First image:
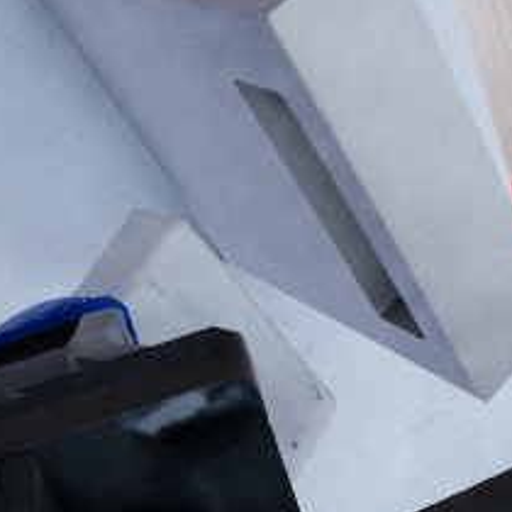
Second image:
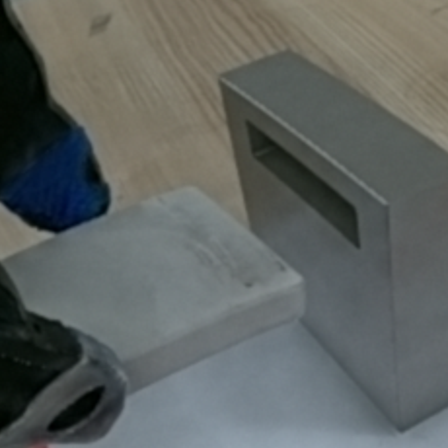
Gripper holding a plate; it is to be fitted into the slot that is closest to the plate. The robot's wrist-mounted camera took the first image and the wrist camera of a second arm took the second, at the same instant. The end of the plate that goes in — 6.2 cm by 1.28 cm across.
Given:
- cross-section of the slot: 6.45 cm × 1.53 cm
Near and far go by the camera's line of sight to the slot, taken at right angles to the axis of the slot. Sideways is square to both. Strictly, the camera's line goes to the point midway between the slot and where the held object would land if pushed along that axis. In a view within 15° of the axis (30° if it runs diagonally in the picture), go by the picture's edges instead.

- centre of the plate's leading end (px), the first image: (249, 309)
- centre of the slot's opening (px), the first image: (336, 218)
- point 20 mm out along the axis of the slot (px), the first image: (260, 293)
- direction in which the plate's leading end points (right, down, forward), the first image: [0.51, -0.82, 0.27]
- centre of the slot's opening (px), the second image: (298, 178)
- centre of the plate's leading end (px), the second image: (248, 243)
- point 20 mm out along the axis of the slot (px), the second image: (234, 207)
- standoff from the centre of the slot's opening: 21 mm
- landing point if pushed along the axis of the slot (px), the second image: (314, 212)
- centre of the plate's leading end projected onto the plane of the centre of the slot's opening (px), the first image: (325, 233)
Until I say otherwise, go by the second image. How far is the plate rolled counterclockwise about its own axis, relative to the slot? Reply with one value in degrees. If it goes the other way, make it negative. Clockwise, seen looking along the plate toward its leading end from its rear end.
-1.3
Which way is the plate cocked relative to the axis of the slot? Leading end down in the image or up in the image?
down
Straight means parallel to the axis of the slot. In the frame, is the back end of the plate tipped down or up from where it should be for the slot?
up
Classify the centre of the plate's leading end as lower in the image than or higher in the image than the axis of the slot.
lower
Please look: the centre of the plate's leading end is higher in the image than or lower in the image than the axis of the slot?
lower
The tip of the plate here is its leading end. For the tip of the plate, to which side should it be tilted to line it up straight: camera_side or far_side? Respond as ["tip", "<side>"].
["tip", "camera_side"]
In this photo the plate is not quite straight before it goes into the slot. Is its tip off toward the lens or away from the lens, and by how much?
Away from the lens, 10.9°
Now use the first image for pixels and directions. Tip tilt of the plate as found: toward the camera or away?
As found, the tip is tilted 7.1° away from the camera.
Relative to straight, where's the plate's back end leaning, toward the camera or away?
It's leaning toward the camera.
